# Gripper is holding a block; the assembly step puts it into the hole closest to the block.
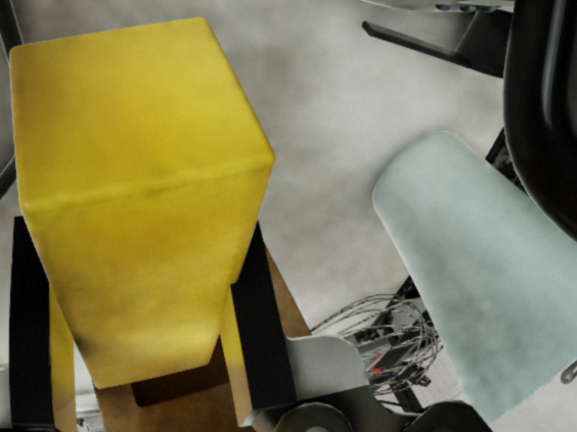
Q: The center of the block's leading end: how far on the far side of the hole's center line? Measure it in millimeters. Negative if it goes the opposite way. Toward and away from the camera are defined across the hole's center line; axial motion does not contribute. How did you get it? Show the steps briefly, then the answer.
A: Leading end at [141, 329], hole at [180, 341]
Gap along the axis ≈ 8.0 mm
Pushed straight in, it lands at [142, 341]
Its miss has a component of 0.6 px away from the camera
Scale that way ≈ 3.36 px/mm
Offset = 0.6 / 3.36 = 0.2 mm
=> +0.2
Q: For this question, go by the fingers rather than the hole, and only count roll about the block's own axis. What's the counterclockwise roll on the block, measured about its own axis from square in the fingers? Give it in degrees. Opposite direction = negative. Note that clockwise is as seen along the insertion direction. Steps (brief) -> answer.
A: Across its leading end, its midline runs from [85, 340] to [195, 316]
Square in the fingers, that would run from [85, 332] to [196, 323]
So it's rolled about 8° counterclockwise
=> +8
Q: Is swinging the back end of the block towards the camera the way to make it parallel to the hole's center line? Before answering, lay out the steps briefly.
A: Leading end at [141, 329]
50 mm back along its center line: [135, 231]
If it were straight, that would be at [128, 203]
The difference has a component of 27.1 px towards the camera
At about 4.56 px/mm, that's 27.1 / 4.56 = 5.9 mm
Its back end leans asin(5.9 / 50) = 7° that way, so its leading end points away from the camera
=> no
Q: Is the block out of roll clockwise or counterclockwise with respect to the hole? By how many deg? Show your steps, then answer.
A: Across its leading end, its midline runs from [85, 340] to [195, 316]
Matched to the hole, that would run from [86, 342] to [194, 314]
So it's rolled about 2° clockwise
=> 2 degrees clockwise
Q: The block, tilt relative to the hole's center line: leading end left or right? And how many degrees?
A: 1 degree left
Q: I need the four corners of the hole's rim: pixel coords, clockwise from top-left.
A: [109, 308], [217, 281], [257, 373], [137, 408]
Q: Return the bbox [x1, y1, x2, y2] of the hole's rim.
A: [109, 281, 257, 408]
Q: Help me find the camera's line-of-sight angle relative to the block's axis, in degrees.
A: 19
